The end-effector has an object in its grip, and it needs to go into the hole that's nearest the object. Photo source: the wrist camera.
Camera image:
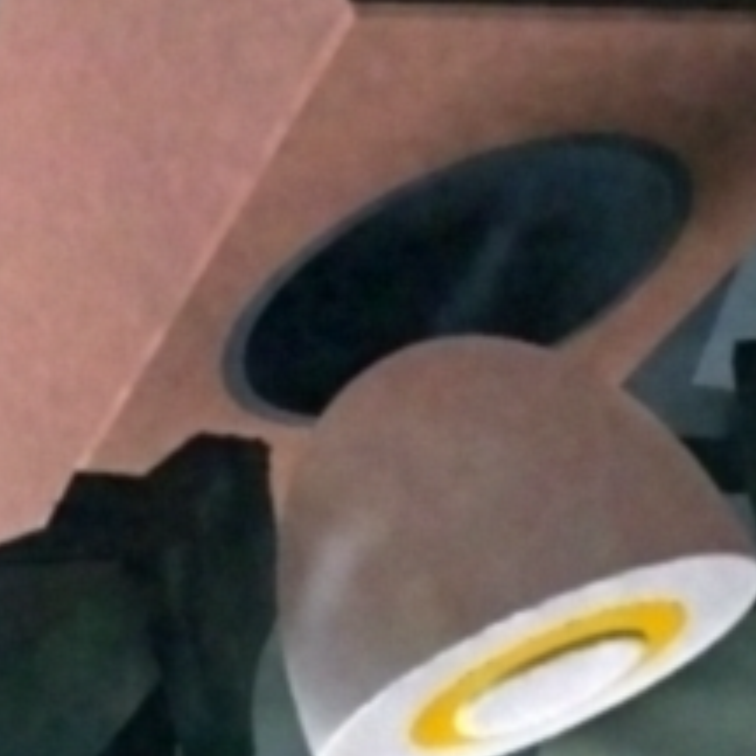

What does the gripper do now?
Shift the object 7.1 mm right. Then guide it straight in.
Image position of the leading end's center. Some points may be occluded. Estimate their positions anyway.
[404, 366]
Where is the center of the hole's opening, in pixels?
[462, 293]
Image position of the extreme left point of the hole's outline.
[251, 390]
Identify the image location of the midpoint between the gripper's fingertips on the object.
[508, 429]
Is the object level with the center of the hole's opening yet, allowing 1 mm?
no
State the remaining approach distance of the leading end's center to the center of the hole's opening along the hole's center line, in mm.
3.6 mm
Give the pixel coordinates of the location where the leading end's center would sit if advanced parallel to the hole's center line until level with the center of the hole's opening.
[388, 331]
